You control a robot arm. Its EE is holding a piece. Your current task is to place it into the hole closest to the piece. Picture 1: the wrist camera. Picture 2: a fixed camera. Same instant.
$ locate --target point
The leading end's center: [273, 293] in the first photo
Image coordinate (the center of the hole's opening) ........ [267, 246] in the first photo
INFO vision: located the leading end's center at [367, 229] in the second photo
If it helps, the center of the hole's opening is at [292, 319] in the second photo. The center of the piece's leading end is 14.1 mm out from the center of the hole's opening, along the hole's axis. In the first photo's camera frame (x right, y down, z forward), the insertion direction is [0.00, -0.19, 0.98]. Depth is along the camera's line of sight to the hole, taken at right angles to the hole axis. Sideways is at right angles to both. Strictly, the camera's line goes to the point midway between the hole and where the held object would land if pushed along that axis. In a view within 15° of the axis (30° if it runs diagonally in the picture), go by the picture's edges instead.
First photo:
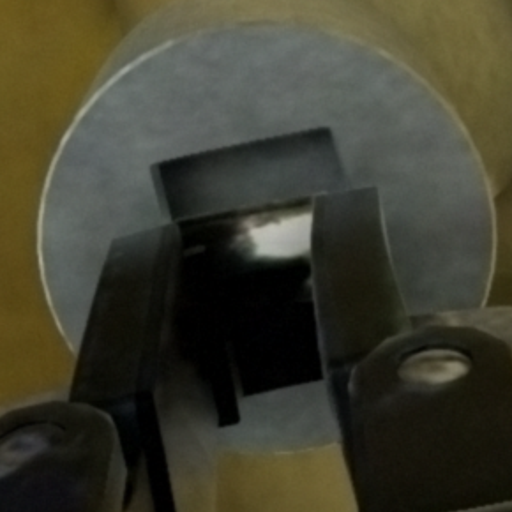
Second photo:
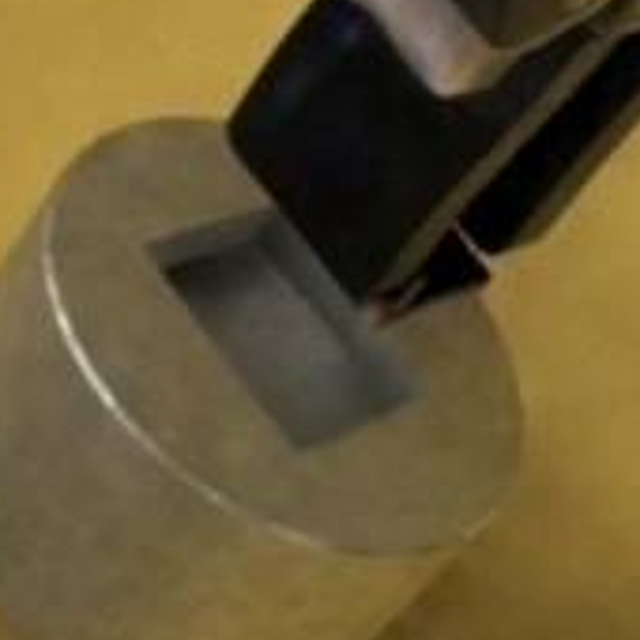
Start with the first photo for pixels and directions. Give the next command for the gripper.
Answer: It's lined up and straight, so push it straight in.
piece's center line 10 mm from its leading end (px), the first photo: [271, 334]
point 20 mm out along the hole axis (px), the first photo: [267, 320]
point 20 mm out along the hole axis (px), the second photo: [395, 192]
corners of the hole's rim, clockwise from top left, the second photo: [139, 244], [288, 198], [441, 392], [295, 452]
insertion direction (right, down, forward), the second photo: [-0.41, 0.65, 0.64]
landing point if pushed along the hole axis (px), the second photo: [295, 316]
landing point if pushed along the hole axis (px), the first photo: [272, 244]
